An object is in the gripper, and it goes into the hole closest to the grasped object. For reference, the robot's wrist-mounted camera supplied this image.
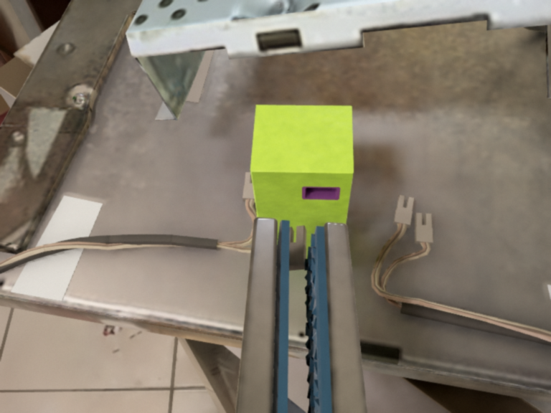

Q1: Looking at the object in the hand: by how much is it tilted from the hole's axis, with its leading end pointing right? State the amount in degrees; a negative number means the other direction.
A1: +0.2
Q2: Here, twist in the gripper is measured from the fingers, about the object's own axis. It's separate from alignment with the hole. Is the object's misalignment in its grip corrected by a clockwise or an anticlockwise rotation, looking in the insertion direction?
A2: Clockwise
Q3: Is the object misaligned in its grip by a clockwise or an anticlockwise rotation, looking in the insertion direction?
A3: Anticlockwise
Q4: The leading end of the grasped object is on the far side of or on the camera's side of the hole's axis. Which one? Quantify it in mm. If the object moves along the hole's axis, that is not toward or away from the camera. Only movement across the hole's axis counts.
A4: far side, 0.1 mm
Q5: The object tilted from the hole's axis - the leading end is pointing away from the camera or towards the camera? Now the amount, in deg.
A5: away, 4.8°
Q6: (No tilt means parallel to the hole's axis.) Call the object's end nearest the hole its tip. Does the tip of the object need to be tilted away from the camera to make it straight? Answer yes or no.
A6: no
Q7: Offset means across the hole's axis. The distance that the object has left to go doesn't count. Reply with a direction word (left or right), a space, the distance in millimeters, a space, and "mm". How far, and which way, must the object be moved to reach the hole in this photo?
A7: right 7.5 mm
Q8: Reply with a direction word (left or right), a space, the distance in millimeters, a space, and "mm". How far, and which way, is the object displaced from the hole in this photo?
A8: left 7.5 mm
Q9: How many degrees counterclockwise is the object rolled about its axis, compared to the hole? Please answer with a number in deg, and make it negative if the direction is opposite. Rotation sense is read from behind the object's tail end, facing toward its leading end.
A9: +14.1
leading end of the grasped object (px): [295, 228]
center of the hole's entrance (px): [320, 193]
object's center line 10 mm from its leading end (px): [294, 258]
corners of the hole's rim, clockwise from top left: [305, 187], [337, 188], [336, 198], [305, 198]
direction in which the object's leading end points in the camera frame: [0.06, -0.82, 0.58]
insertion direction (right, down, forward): [0.05, -0.86, 0.51]
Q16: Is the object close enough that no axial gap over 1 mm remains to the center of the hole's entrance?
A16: no
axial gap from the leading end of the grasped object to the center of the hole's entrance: 12.5 mm
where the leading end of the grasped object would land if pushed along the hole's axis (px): [296, 192]
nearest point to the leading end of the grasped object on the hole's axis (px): [320, 229]
